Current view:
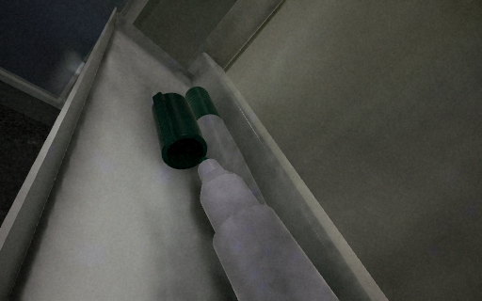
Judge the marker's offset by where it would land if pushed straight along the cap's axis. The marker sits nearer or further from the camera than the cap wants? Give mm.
Nearer, 5.9 mm.
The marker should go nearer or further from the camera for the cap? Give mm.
Further, 5.9 mm.
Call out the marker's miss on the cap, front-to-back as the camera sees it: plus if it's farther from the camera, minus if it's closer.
-5.9 mm
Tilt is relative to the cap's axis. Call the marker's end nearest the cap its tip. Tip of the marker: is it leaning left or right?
Left.
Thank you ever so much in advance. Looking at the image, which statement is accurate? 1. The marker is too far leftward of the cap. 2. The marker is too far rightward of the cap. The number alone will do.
2
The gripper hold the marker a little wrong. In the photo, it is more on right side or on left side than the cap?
Right side
